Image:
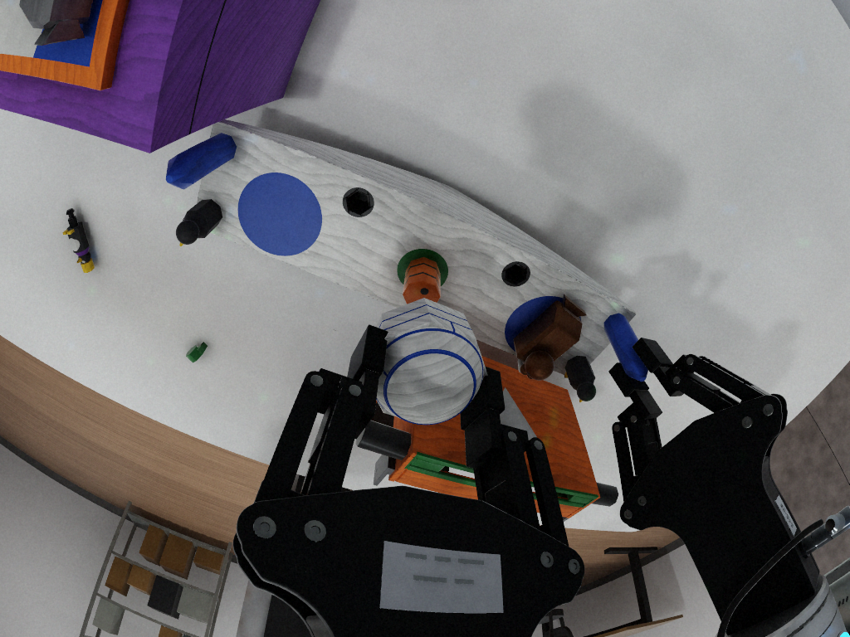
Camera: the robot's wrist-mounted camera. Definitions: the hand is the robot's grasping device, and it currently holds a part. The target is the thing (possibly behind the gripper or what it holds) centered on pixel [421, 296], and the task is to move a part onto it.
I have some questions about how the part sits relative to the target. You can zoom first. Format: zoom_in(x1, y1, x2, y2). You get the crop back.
zoom_in(320, 260, 540, 480)
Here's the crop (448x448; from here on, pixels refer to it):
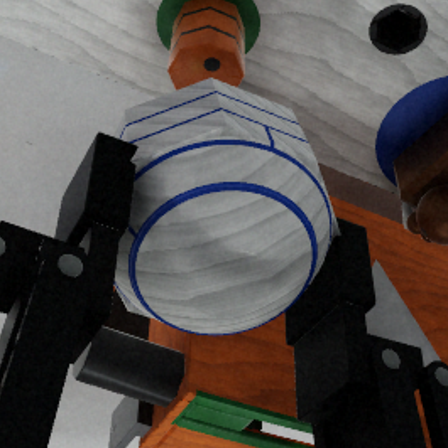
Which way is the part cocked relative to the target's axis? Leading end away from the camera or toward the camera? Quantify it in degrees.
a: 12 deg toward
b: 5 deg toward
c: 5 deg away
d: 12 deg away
d
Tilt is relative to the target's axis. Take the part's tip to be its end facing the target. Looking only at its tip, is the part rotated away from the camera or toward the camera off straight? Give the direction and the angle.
Away from the camera, 12°
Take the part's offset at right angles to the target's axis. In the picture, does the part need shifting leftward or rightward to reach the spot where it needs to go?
It needs shifting leftward.
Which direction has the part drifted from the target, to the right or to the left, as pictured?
It has drifted to the right.
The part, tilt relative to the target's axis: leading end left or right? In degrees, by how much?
left, 8 deg
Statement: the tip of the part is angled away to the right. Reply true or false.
false
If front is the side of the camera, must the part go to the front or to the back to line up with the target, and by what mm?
To the front, 3 mm.
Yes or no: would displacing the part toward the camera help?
Yes
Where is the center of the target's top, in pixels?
(205, 75)
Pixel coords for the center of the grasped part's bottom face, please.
(205, 181)
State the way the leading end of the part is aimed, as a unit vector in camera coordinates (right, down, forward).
[-0.12, -0.44, 0.89]
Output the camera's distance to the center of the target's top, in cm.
16.7 cm
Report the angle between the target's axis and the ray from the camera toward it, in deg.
35 deg
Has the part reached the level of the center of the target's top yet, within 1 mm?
no
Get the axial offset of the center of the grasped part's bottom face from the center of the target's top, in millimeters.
30 mm
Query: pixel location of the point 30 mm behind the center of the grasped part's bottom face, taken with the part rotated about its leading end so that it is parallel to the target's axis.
(197, 310)
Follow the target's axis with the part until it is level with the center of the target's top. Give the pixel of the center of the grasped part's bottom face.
(210, 86)
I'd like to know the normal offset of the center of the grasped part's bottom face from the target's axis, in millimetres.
3 mm
